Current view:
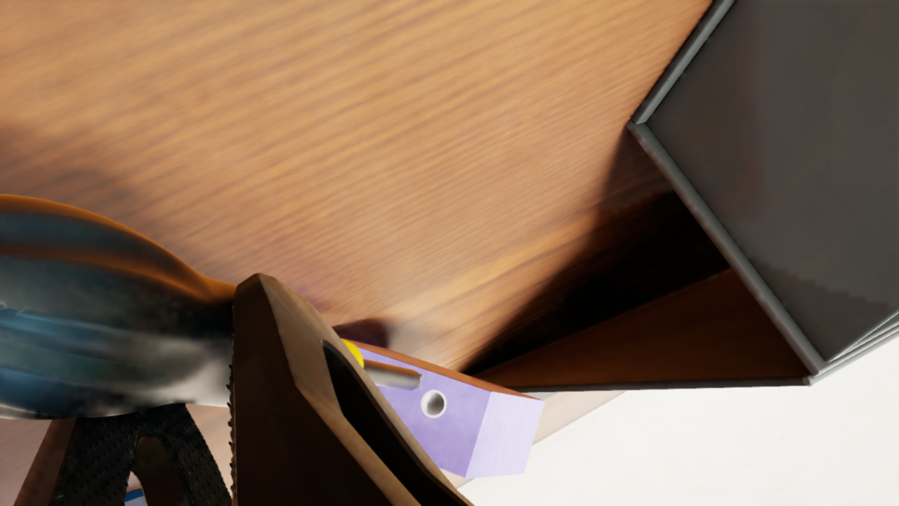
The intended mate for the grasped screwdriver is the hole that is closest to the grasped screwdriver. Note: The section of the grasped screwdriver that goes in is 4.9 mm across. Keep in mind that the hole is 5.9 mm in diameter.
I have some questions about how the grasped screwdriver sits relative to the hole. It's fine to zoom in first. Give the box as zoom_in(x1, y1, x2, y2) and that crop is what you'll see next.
zoom_in(330, 300, 500, 470)
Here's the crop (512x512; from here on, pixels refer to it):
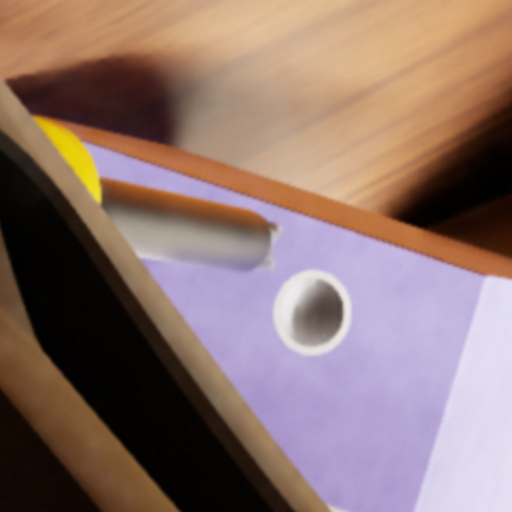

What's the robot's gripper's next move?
Tilt the grasped screwdriver's back end 5.0° farther from the camera, pivoting on its leading end. Move the grasped screwdriver 4.9 mm down in the image and 4.0 mm farther from the camera. Then push it straight in.

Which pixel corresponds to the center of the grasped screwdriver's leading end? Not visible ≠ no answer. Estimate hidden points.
(266, 245)

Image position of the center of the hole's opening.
(312, 312)

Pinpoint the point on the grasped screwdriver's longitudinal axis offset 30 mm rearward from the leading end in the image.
(127, 219)

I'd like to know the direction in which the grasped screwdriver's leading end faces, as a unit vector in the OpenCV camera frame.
[0.29, 0.20, 0.94]

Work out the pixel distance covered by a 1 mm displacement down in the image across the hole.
11.7

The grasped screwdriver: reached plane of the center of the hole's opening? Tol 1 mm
no

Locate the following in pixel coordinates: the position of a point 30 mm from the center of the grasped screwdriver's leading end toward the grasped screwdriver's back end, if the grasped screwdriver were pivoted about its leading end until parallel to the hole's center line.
(92, 215)

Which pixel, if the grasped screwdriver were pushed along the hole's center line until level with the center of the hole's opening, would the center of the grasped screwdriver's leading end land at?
(362, 261)
